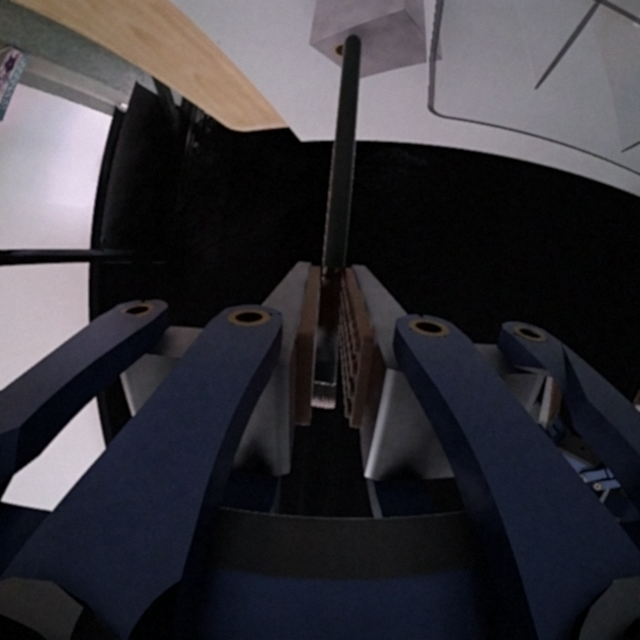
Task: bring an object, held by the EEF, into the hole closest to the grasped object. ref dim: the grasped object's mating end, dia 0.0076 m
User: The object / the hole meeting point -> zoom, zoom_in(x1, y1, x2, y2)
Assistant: zoom_in(290, 0, 400, 110)
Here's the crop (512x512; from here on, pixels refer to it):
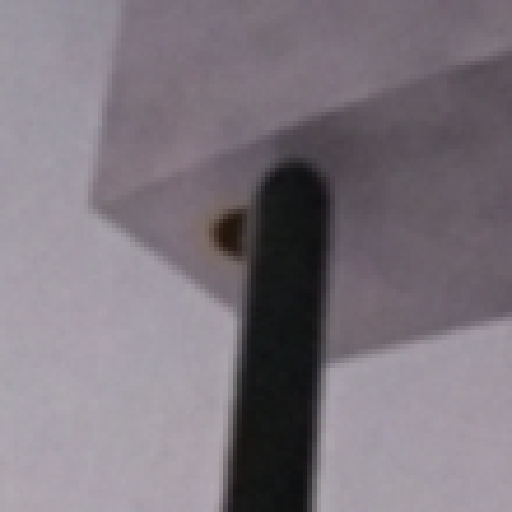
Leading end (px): (296, 163)
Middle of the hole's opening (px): (264, 236)
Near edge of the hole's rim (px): (266, 205)
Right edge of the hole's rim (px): (318, 242)
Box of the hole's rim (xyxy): [211, 205, 317, 266]
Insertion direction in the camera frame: [0.09, -0.98, -0.16]
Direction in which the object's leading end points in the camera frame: [0.09, -0.99, -0.12]
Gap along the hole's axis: 1.5 mm
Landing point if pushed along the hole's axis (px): (297, 152)
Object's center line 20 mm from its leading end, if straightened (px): (283, 318)
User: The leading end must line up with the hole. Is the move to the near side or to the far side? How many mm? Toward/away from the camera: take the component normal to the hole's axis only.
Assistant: 13.9 mm to the far side
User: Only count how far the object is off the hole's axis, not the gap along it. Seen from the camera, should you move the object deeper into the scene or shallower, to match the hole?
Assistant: Deeper
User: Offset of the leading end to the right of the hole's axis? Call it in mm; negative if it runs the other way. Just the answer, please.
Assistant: +2.4
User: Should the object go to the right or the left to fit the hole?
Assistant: It should go to the left.
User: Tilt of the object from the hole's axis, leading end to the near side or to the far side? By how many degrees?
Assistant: 2° to the far side
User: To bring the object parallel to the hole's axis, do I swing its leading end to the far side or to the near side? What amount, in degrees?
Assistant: 2° to the near side
